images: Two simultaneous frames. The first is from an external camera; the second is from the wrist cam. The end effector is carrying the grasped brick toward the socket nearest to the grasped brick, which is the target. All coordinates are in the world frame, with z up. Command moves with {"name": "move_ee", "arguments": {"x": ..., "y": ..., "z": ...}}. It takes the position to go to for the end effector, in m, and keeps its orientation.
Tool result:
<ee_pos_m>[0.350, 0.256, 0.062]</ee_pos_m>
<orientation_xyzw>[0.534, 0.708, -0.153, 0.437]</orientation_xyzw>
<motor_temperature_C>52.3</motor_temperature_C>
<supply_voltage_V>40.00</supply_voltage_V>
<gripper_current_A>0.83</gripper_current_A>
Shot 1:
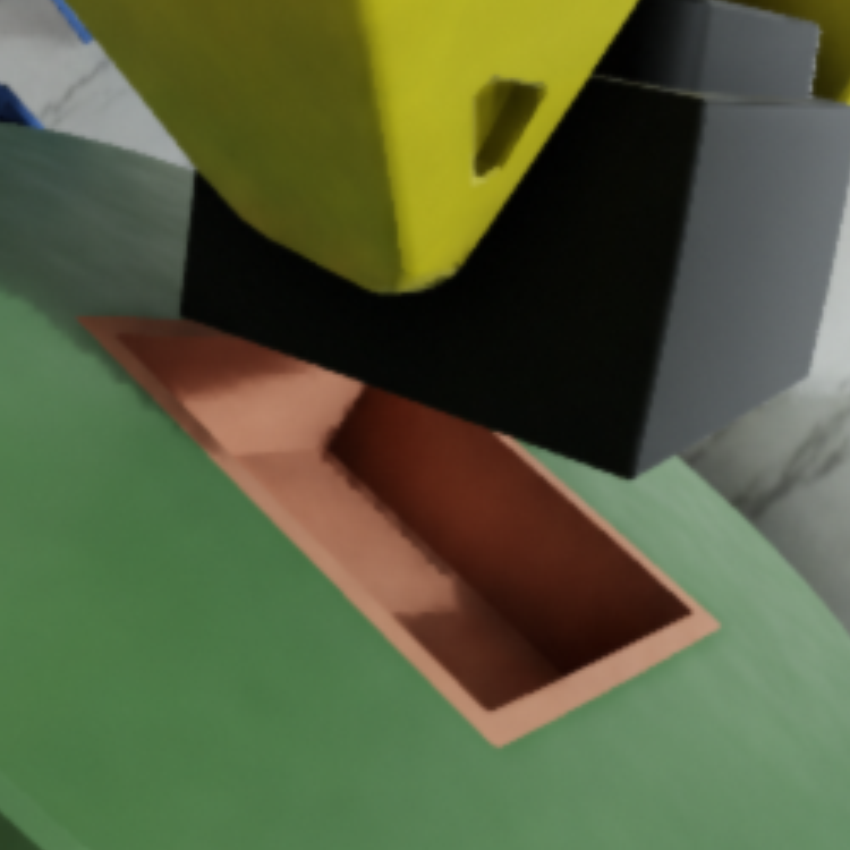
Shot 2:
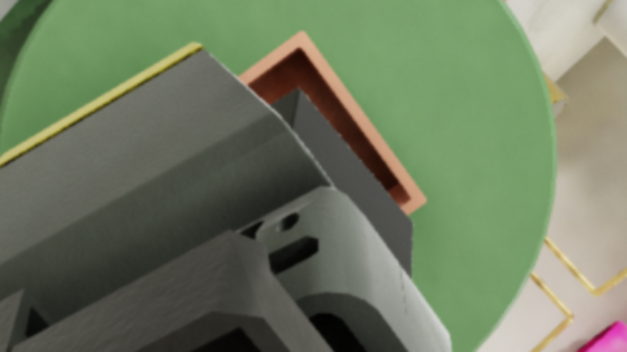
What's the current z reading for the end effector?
0.062

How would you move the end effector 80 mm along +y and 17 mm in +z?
{"name": "move_ee", "arguments": {"x": 0.350, "y": 0.336, "z": 0.079}}

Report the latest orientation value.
[0.534, 0.708, -0.153, 0.437]
